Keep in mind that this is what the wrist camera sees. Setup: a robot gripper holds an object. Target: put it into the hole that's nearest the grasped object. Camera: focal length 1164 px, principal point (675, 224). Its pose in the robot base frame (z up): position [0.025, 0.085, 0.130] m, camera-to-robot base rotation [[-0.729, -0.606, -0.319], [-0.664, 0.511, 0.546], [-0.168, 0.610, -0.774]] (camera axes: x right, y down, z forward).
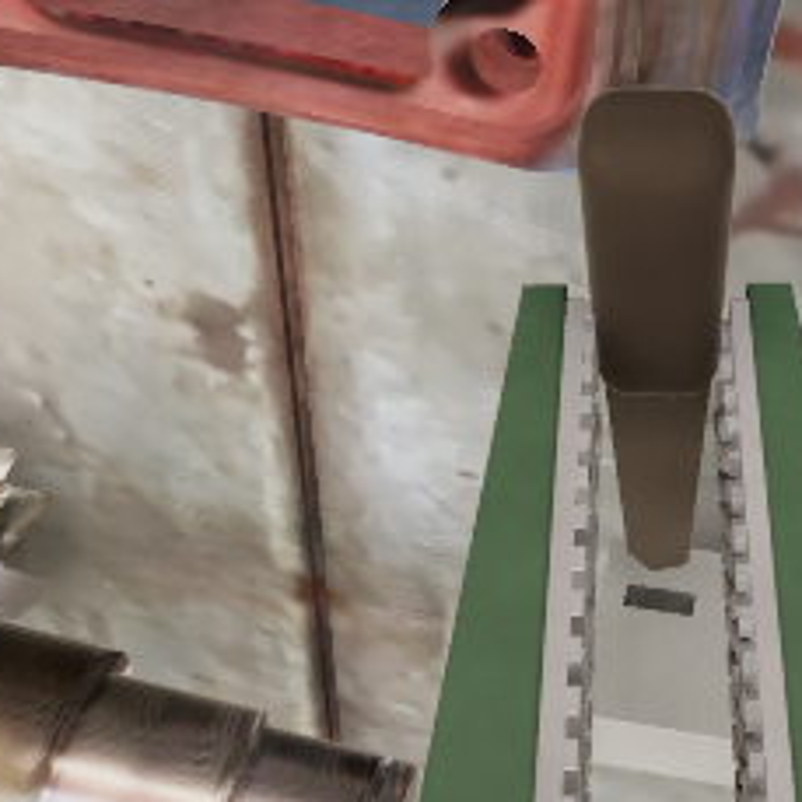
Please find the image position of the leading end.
(657, 567)
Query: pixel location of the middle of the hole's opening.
(659, 599)
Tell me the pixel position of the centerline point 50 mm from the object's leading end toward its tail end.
(656, 452)
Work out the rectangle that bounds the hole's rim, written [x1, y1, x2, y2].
[622, 583, 696, 616]
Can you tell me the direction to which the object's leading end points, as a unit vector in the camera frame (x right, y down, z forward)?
[-0.01, 0.56, 0.83]
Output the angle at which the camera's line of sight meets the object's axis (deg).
18 degrees
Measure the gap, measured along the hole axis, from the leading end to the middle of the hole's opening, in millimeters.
14.2 mm
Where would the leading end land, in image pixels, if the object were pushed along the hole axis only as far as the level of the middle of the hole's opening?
(660, 597)
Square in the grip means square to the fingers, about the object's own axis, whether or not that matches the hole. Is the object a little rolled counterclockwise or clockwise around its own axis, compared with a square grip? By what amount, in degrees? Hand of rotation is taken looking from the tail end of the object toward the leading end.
clockwise, 1 degree
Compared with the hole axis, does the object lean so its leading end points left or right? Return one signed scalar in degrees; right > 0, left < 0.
-2
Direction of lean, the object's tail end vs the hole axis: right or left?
right
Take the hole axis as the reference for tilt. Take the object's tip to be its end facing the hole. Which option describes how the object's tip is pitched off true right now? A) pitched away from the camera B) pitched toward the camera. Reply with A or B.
A
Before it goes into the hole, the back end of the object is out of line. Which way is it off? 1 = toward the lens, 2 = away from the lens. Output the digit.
1
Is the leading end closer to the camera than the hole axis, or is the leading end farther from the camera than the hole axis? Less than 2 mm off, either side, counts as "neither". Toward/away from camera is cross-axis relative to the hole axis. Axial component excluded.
neither
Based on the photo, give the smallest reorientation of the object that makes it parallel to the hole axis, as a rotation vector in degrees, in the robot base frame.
[3, 3, 3]
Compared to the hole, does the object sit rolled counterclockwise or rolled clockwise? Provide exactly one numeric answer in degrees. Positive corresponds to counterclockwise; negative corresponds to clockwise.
9
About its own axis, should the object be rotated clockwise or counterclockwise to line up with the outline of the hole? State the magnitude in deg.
clockwise, 9 degrees
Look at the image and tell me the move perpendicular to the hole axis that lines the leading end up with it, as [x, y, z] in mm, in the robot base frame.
[-0.1, 0.1, 0.4]
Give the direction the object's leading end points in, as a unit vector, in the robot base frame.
[-0.59, 0.75, -0.30]
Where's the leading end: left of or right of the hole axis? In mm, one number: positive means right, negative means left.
0.1
